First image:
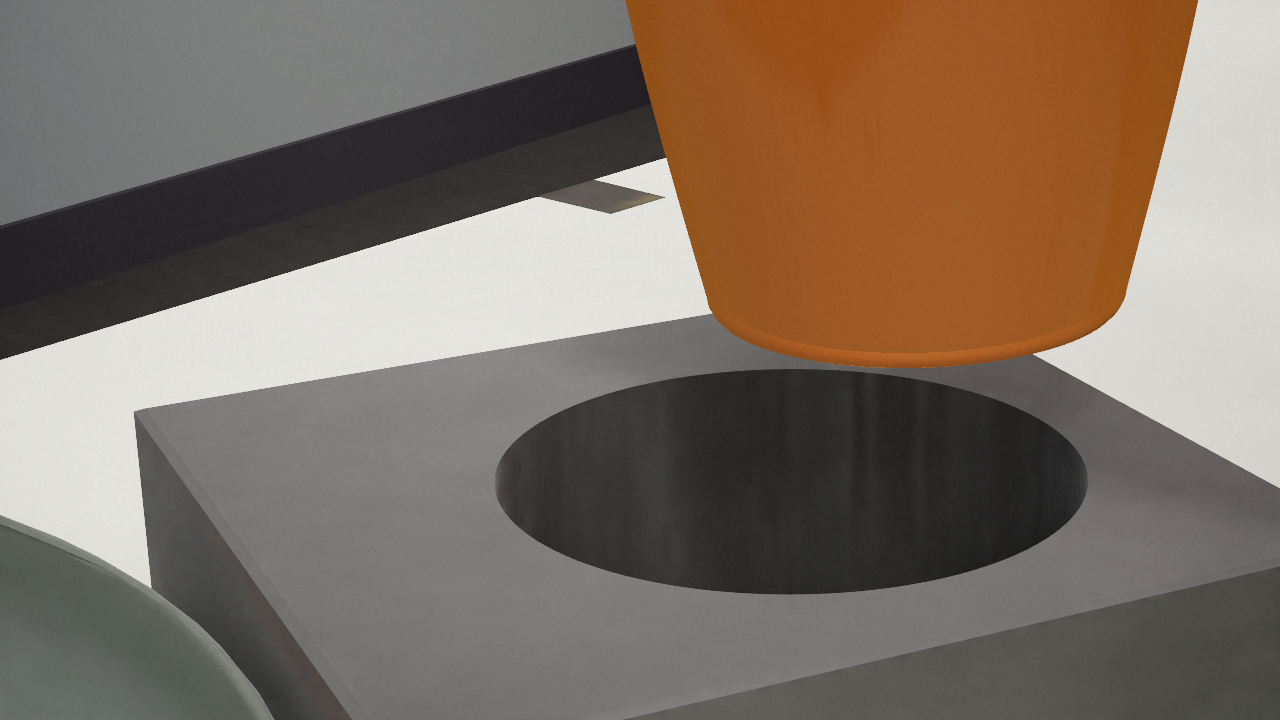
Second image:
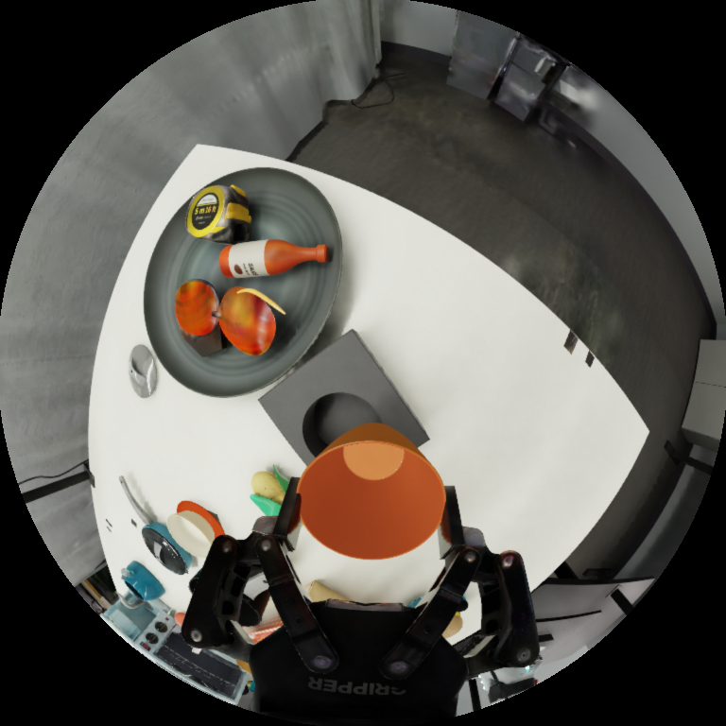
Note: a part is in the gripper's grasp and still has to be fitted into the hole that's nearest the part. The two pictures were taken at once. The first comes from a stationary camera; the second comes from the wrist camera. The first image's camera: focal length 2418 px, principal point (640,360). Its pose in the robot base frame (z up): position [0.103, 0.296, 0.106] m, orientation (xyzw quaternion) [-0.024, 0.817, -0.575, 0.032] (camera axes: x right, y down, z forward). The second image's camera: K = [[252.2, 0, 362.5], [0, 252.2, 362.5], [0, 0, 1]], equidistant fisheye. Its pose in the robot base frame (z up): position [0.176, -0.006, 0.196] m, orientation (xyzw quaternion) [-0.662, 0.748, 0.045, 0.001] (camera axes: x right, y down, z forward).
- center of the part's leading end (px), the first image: (915,304)
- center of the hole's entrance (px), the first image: (789,469)
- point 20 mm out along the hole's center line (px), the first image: (788,307)
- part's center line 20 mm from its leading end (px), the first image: (912,148)
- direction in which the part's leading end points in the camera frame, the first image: [0.05, 0.94, 0.33]
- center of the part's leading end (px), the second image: (373,452)
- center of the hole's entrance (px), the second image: (342,432)
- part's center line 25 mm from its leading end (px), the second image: (373,466)
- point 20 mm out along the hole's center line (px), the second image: (338,441)
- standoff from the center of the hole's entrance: 12.1 mm
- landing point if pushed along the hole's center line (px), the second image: (374,447)
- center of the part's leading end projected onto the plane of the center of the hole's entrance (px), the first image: (913,394)
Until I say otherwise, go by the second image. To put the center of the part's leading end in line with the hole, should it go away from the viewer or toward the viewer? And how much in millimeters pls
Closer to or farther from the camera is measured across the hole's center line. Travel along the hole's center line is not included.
6.4 mm toward
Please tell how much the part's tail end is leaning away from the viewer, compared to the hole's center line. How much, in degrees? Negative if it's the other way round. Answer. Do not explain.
-2
